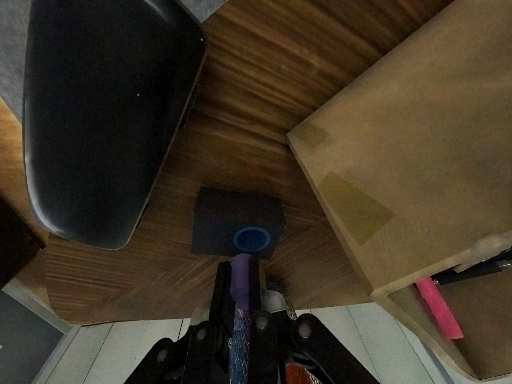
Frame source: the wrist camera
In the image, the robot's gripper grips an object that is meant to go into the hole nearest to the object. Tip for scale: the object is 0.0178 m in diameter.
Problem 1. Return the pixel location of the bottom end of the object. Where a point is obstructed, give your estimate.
x=243, y=260

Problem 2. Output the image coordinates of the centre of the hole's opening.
x=251, y=240

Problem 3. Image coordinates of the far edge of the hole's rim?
x=251, y=249

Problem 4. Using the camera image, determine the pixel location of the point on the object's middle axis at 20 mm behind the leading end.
x=243, y=286

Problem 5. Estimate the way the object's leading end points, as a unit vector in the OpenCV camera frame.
[-0.04, -0.54, 0.84]

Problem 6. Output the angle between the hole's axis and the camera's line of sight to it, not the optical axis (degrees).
50

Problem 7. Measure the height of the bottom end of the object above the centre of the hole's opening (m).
0.009

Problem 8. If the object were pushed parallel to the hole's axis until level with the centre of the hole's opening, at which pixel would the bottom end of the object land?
x=243, y=250

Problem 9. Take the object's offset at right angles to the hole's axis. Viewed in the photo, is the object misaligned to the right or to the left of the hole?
Left

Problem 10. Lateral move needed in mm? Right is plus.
6 mm

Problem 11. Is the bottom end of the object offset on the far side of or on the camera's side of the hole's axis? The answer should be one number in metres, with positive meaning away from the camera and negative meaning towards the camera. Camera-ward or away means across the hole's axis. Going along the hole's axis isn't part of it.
0.012

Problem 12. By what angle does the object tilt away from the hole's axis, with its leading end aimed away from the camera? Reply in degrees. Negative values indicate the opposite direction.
3

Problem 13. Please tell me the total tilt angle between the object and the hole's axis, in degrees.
3
